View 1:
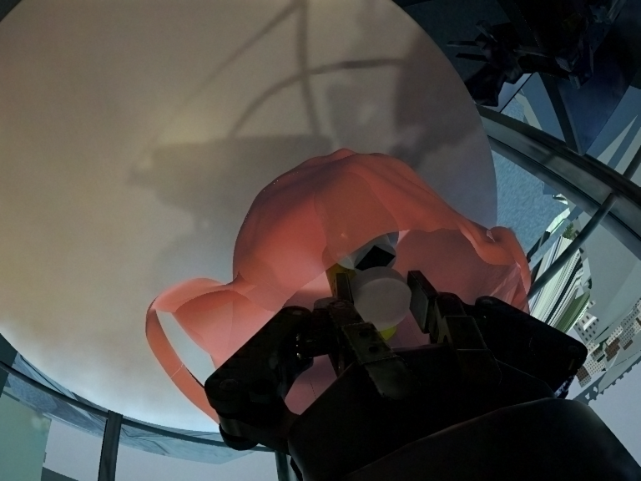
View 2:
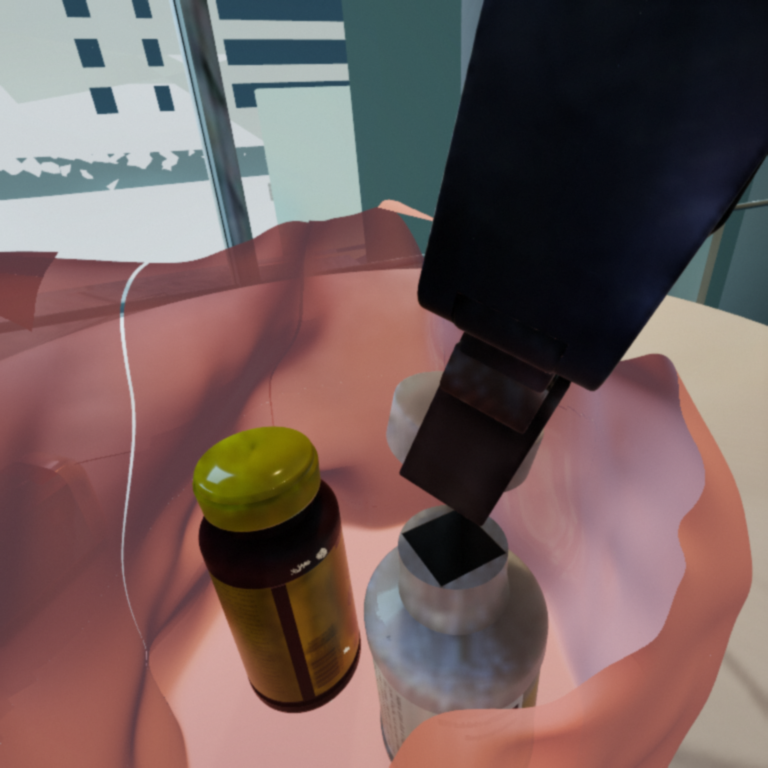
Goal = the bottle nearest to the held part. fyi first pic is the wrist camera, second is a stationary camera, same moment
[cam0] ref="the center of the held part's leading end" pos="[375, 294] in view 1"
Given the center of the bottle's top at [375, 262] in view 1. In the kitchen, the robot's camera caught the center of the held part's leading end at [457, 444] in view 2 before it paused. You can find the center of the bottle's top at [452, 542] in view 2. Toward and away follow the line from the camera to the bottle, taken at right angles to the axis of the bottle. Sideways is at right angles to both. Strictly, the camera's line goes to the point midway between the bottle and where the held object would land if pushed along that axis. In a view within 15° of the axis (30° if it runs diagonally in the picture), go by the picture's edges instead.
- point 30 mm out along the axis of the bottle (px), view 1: [391, 293]
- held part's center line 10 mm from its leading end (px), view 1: [379, 304]
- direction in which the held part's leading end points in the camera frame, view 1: [-0.07, -0.40, 0.91]
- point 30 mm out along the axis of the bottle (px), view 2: [450, 456]
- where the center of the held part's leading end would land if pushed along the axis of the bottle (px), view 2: [458, 520]
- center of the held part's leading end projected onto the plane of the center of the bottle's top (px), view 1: [362, 265]
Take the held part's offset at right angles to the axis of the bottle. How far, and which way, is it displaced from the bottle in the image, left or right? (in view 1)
9 mm left
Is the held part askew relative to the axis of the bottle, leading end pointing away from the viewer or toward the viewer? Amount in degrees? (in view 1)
14 degrees away
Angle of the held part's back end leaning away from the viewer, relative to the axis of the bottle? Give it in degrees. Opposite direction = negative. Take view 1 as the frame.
-14
